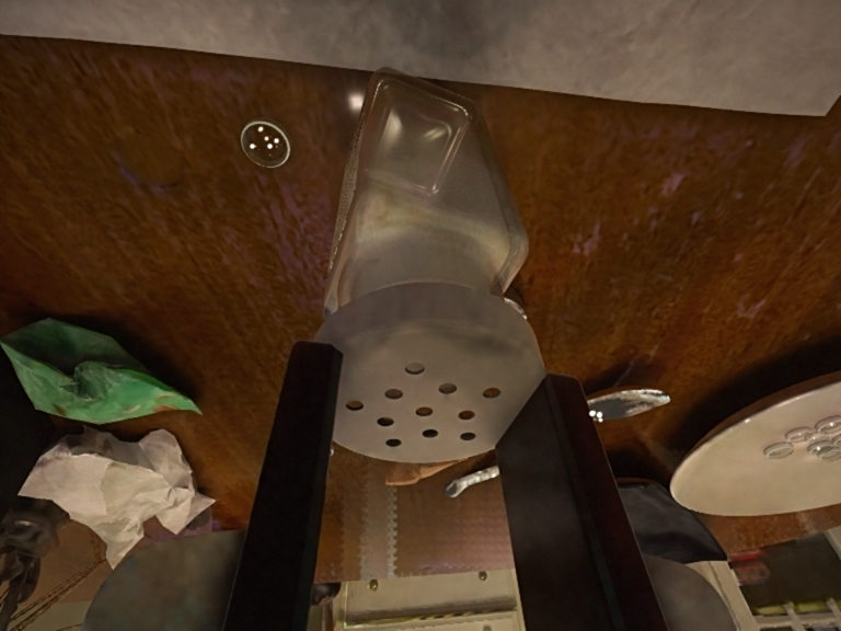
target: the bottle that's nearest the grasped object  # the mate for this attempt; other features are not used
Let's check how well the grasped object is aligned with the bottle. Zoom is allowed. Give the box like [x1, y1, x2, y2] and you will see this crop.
[260, 140, 600, 480]
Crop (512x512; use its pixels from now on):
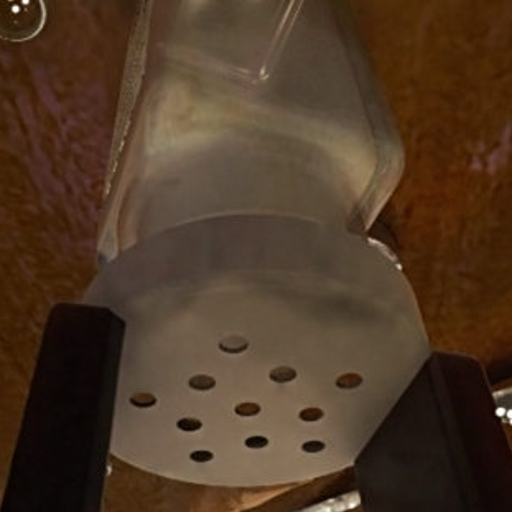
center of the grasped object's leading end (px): [248, 341]
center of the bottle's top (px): [246, 310]
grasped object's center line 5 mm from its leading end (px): [249, 375]
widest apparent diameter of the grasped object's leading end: 342 px
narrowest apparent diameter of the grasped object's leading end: 216 px
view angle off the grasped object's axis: 52°
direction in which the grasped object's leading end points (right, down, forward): [-0.03, -0.71, 0.70]
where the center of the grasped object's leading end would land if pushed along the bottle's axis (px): [244, 272]
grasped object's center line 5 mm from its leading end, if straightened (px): [250, 375]

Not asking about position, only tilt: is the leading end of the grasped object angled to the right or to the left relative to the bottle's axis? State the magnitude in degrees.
right, 1°

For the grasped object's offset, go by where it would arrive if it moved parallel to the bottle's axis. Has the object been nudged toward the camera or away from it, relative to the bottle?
Toward it

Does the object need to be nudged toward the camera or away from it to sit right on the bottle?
Away from it
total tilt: 1°
